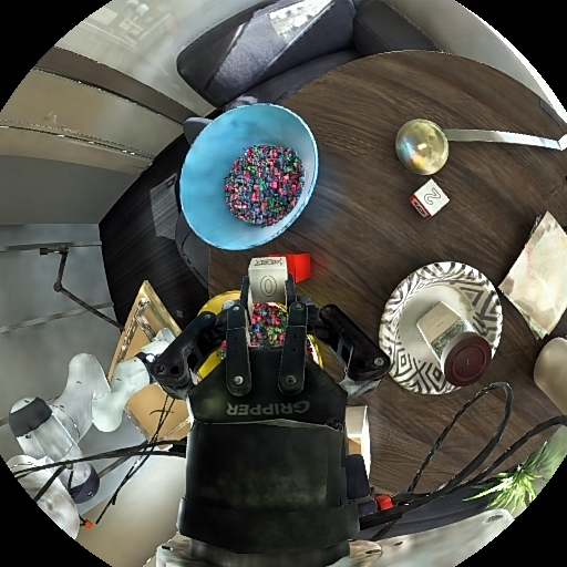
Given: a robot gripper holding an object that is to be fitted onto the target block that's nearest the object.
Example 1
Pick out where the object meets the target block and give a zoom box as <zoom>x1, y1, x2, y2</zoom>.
<zoom>210, 210, 330, 330</zoom>
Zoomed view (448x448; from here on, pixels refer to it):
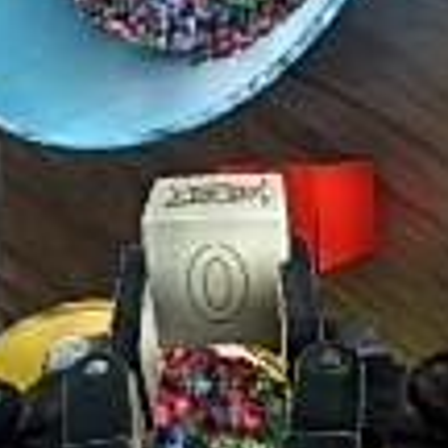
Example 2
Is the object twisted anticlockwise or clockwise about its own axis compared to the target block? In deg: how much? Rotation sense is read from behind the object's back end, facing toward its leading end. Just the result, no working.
2.7° clockwise
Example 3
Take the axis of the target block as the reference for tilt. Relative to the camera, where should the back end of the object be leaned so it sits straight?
Away from the camera
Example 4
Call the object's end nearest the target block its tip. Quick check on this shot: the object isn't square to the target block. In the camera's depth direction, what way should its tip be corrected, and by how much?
Toward the camera, 19.5°
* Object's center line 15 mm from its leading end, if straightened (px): (193, 240)
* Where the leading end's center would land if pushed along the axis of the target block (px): (260, 225)
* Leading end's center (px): (221, 234)
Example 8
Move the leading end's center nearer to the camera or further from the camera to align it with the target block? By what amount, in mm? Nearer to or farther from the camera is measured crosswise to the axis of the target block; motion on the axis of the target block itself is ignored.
2 mm nearer
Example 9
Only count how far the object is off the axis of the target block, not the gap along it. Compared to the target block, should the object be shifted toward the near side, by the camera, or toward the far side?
Toward the near side, 2 mm.
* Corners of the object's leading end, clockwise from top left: (154, 177), (281, 171), (285, 288), (164, 293)
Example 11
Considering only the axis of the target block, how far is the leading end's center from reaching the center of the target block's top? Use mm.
Unclear from this far: roughly 12 to 36 mm. A closer look would help.
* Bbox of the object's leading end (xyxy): [154, 171, 285, 293]
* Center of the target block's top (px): (265, 218)
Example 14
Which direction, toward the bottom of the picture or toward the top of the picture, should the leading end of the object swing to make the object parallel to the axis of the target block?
Down
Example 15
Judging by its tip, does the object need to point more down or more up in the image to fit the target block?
down
